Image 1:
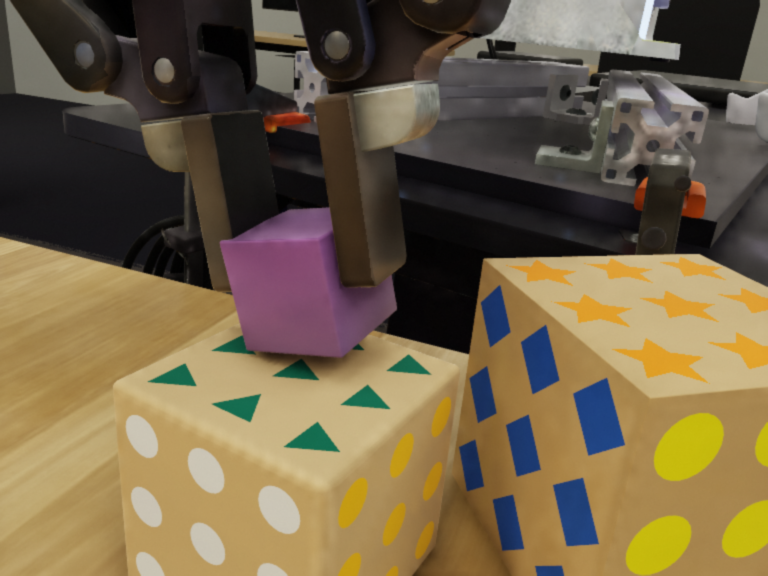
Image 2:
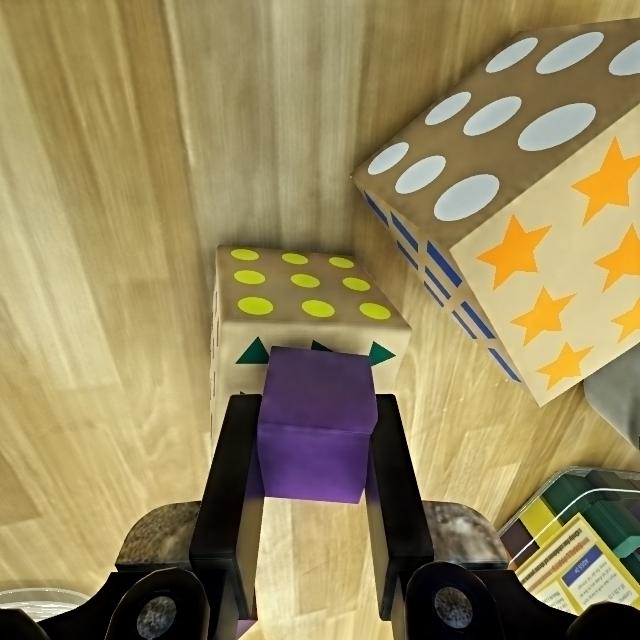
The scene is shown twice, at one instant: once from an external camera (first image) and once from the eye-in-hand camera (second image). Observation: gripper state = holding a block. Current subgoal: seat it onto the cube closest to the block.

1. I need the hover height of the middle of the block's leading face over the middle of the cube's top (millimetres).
5.3
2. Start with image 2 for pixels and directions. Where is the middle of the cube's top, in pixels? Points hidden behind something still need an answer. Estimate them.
(308, 402)
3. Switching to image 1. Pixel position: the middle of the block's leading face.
(324, 330)
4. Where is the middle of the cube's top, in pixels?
(297, 371)
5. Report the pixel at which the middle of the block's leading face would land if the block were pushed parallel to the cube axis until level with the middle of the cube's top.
(323, 350)
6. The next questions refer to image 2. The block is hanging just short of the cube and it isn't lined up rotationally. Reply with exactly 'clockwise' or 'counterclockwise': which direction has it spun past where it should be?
counterclockwise
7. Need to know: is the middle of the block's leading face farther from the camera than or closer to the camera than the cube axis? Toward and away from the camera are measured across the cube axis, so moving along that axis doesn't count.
closer
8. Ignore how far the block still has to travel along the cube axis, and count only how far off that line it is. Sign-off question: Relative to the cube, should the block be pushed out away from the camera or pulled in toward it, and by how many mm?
Out away from the camera, 10.7 mm
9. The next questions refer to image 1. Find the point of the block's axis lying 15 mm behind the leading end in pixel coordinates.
(311, 267)
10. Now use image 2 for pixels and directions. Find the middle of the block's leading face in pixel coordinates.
(315, 386)
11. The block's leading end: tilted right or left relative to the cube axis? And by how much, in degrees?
14° right
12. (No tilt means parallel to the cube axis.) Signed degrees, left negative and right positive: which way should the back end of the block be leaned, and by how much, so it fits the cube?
+14°
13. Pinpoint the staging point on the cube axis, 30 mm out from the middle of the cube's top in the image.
(336, 492)
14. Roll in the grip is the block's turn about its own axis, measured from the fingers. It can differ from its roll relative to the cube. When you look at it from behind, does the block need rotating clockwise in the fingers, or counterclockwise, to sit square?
counterclockwise
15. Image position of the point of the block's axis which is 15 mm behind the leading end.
(314, 430)
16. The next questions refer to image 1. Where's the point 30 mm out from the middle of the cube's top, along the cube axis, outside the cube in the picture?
(302, 238)
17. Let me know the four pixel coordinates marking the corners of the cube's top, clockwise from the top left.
(109, 379), (281, 300), (462, 364), (324, 486)
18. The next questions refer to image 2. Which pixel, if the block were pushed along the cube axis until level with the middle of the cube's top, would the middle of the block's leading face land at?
(310, 373)
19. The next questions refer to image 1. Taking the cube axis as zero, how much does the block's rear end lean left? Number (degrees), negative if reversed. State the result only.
14
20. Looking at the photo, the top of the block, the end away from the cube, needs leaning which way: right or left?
right
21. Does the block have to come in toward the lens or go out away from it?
in
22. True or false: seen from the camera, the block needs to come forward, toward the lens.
True
